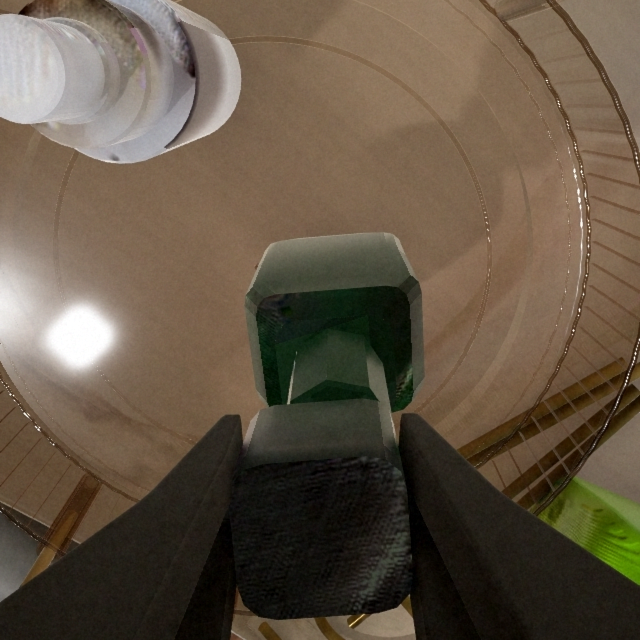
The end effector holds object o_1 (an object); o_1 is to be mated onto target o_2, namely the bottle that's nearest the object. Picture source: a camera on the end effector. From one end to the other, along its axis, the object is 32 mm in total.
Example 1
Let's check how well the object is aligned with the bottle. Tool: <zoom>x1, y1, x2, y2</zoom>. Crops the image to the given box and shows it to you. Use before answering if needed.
<zoom>150, 310, 480, 640</zoom>
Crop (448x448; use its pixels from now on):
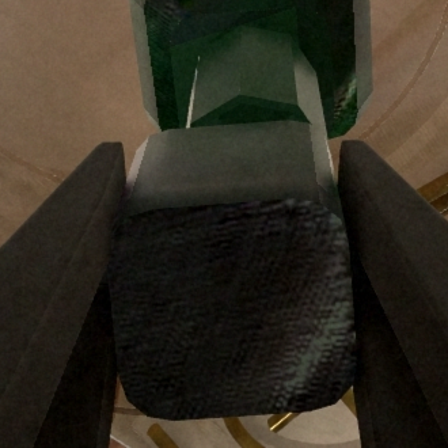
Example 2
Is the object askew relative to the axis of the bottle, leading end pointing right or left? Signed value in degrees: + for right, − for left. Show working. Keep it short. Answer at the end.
Leading end at [236, 216]
30 mm back along its center line: [232, 303]
If it were straight, that would be at [233, 357]
The difference has a component of 0.9 px left
At about 8.36 px/mm, that's 0.9 / 8.36 = 0.1 mm
Its back end leans asin(0.1 / 30) = 0° that way
=> 0
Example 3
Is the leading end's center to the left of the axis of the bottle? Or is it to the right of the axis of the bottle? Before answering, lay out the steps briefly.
Leading end at [236, 216], bottle at [254, 162]
Gap along the axis ≈ 6.5 mm
Pushed straight on, it lands at [237, 193]
Its miss has a component of 16.9 px left
Scale that way ≈ 6.29 px/mm
Offset = 16.9 / 6.29 = 2.7 mm
=> Left
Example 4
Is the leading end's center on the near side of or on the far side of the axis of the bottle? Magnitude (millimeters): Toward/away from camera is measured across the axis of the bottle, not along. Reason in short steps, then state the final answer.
Leading end at [236, 216], bottle at [254, 162]
Gap along the axis ≈ 6.5 mm
Pushed straight on, it lands at [237, 193]
Its miss has a component of 31.5 px to the far side
Scale that way ≈ 5.48 px/mm
Offset = 31.5 / 5.48 = 5.7 mm
=> 5.7 mm to the far side
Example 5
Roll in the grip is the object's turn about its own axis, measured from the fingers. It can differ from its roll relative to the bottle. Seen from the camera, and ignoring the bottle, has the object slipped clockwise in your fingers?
No
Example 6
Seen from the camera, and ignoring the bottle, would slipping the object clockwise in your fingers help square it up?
Yes
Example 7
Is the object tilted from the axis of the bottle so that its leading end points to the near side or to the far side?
Far side
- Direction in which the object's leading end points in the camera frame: [0.02, -0.11, 0.99]
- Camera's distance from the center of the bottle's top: 13.8 cm
